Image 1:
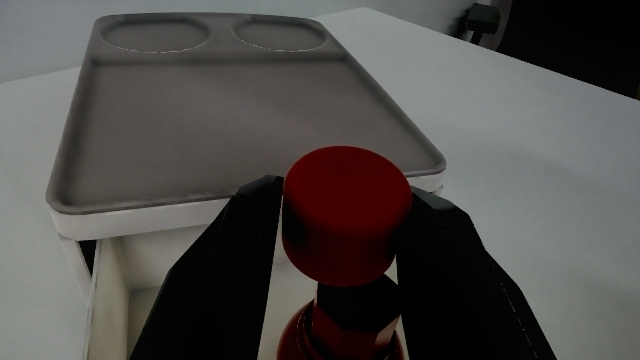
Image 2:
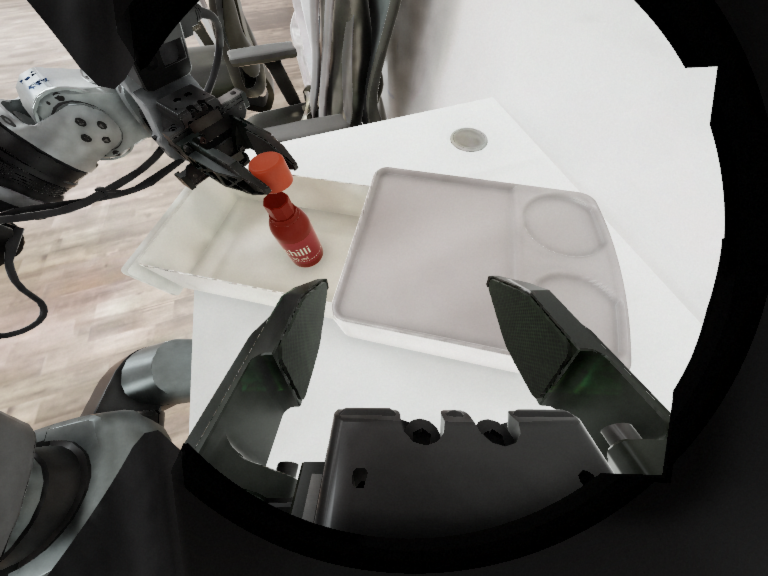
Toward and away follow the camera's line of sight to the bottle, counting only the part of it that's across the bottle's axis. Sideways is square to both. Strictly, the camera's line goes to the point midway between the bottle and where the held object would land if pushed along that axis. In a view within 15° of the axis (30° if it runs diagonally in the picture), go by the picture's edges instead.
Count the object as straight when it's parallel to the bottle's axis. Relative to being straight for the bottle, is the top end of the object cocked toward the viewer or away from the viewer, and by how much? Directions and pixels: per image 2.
Away from the viewer, 6°

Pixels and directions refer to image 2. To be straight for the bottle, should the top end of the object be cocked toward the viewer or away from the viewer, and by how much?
Toward the viewer, 6°

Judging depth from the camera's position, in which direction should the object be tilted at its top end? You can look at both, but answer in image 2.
Toward the camera's position

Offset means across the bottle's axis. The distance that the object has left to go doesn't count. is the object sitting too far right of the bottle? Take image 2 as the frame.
yes

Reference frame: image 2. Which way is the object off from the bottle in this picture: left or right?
right

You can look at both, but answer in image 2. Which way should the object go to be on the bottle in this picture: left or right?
left
